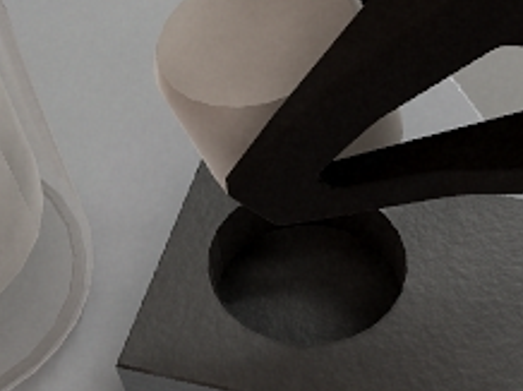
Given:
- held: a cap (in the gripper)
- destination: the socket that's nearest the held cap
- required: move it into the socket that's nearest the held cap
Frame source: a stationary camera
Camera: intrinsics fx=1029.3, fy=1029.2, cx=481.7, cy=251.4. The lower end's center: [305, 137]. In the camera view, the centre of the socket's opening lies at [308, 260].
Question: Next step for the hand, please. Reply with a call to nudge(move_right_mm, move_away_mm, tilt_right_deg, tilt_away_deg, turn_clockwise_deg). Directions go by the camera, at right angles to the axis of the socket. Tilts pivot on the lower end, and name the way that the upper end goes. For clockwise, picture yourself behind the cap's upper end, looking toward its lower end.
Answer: nudge(-0.3, -4.6, 15, -2, 0)
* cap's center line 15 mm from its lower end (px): [282, 86]
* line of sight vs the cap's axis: 41 deg
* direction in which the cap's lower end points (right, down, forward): [0.13, 0.52, 0.85]
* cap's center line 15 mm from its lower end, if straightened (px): [303, 86]
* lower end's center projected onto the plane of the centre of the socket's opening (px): [309, 243]
